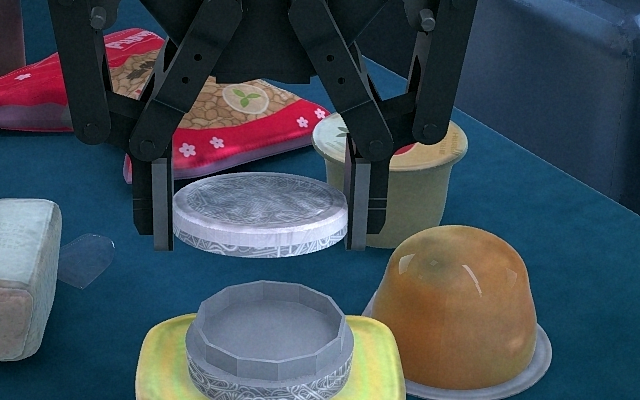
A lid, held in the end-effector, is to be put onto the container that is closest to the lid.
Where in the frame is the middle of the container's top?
(270, 319)
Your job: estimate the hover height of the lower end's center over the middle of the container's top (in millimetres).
40
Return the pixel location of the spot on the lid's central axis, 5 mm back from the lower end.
(260, 211)
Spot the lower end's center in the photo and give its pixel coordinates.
(260, 225)
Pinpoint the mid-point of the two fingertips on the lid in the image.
(259, 234)
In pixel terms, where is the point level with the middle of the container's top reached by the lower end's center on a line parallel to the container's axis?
(259, 319)
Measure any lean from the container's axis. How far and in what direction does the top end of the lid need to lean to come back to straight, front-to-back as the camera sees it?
8° toward the camera
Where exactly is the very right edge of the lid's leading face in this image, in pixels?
(347, 226)
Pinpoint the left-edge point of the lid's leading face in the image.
(171, 224)
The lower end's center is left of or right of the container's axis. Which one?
Left
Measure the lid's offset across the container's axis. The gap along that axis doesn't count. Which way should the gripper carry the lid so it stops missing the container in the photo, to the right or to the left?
It should carry it to the right.
